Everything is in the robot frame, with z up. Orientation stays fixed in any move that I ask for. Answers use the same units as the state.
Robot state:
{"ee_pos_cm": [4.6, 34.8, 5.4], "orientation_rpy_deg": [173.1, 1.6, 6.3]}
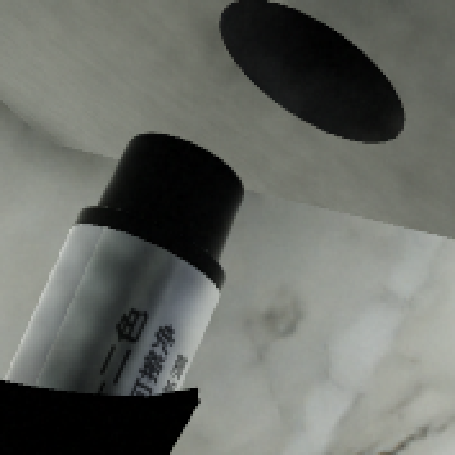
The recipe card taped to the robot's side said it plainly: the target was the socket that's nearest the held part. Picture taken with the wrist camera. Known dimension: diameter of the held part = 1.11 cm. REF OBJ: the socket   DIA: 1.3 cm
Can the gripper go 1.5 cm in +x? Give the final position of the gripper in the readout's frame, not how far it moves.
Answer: [6.1, 34.8, 5.4]
